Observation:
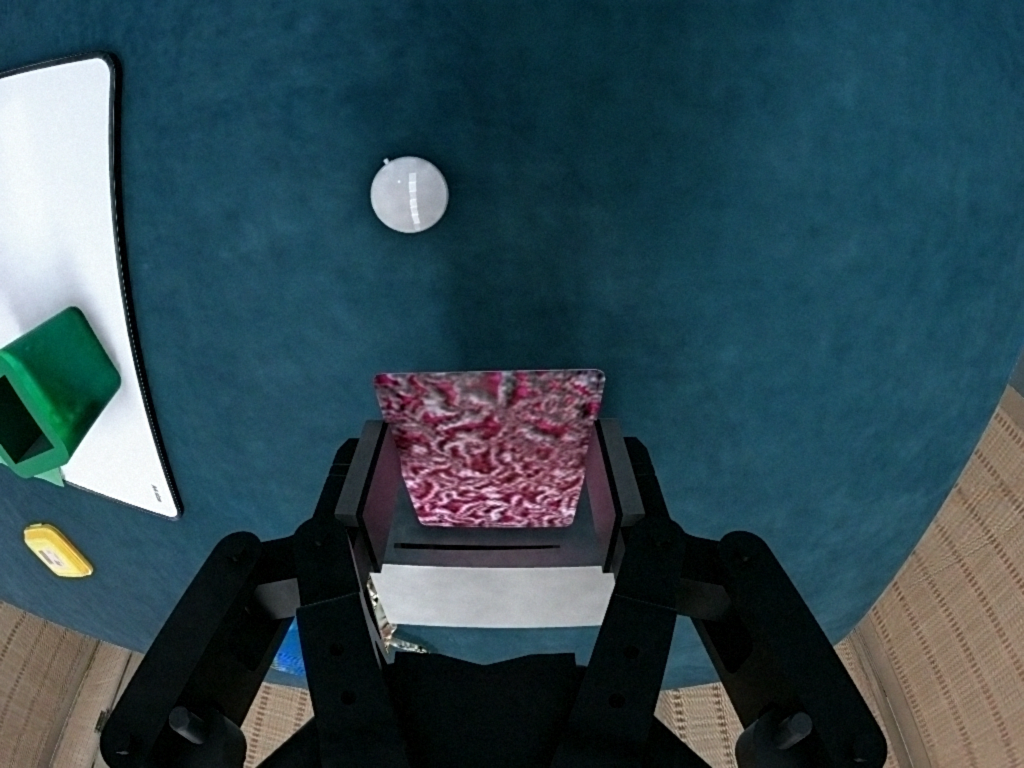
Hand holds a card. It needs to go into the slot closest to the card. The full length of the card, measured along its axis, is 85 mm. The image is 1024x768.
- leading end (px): (496, 526)
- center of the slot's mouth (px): (476, 547)
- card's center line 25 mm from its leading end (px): (494, 495)
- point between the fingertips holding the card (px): (491, 452)
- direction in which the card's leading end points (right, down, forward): [0.00, 0.66, 0.75]
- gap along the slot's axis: 0.50 cm
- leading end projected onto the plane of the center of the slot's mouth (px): (496, 535)

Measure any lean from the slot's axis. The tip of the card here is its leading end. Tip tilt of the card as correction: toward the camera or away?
As correction, the tip should be tilted 15.0° toward the camera.

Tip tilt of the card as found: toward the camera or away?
As found, the tip is tilted 15.0° away from the camera.

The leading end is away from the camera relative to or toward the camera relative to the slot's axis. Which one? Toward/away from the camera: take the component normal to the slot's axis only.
away

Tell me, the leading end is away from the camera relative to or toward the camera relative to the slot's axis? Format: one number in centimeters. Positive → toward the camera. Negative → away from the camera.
-0.57

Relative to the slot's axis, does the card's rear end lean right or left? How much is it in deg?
left, 1.0°

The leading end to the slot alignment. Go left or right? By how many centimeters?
left, 0.79 cm

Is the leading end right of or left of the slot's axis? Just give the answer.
right
